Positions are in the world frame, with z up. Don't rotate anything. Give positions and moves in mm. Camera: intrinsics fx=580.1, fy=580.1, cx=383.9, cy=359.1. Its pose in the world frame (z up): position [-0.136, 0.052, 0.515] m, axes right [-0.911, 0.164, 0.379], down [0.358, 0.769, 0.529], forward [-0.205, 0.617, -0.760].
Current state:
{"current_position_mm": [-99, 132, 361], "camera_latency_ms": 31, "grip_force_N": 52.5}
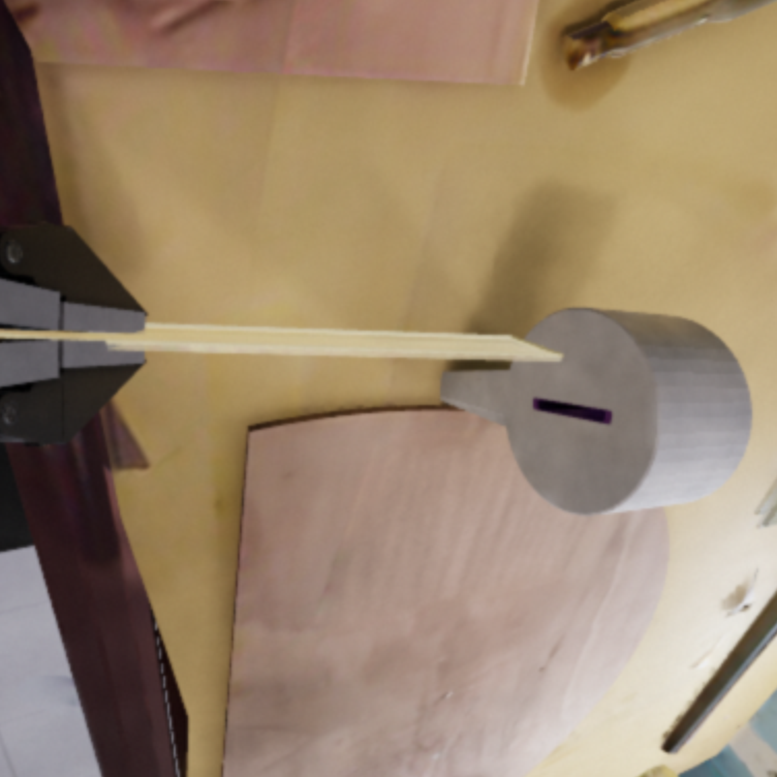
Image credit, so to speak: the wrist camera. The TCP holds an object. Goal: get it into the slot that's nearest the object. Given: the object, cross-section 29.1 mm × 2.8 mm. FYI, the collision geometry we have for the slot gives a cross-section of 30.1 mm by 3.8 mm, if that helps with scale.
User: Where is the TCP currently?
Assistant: [-99, 132, 361]
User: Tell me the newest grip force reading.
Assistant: 52.5 N
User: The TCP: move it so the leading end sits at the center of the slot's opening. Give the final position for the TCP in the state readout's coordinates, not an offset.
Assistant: [-103, 153, 372]
